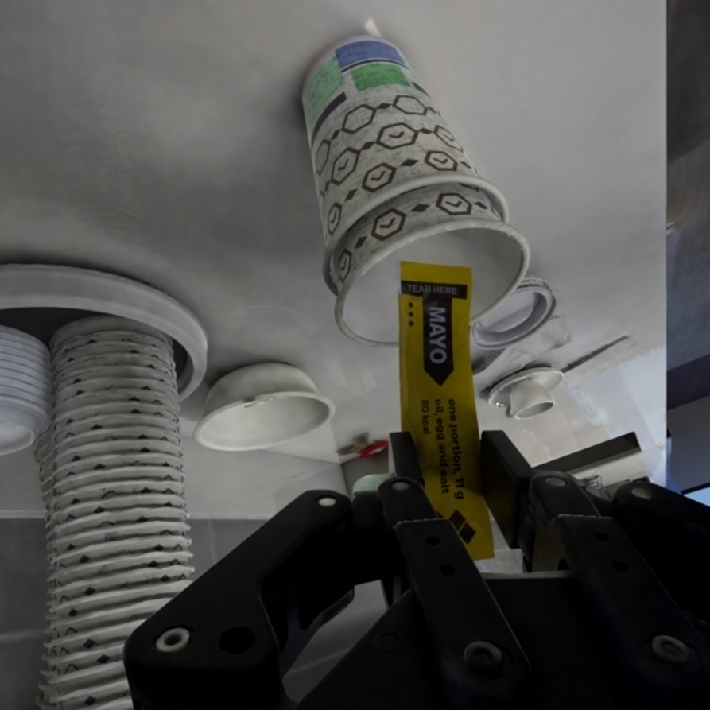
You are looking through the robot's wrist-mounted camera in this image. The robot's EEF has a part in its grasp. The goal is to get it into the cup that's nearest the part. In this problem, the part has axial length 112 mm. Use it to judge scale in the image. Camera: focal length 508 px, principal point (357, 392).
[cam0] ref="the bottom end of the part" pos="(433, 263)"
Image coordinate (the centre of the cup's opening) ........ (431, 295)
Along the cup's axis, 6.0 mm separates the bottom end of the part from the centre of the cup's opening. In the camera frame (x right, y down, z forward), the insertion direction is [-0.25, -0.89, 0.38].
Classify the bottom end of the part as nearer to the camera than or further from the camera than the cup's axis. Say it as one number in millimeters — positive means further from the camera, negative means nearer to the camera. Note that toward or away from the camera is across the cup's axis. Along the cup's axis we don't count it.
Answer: -33
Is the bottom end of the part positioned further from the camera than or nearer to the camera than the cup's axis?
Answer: Nearer
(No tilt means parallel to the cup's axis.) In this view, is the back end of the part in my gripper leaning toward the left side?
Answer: Yes
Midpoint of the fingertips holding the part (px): (445, 458)
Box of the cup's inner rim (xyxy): [342, 229, 523, 344]
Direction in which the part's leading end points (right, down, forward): [0.00, -0.95, 0.32]
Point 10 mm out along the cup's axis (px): (438, 313)
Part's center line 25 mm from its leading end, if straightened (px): (454, 317)
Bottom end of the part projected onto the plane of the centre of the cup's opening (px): (429, 251)
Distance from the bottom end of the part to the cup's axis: 33 mm
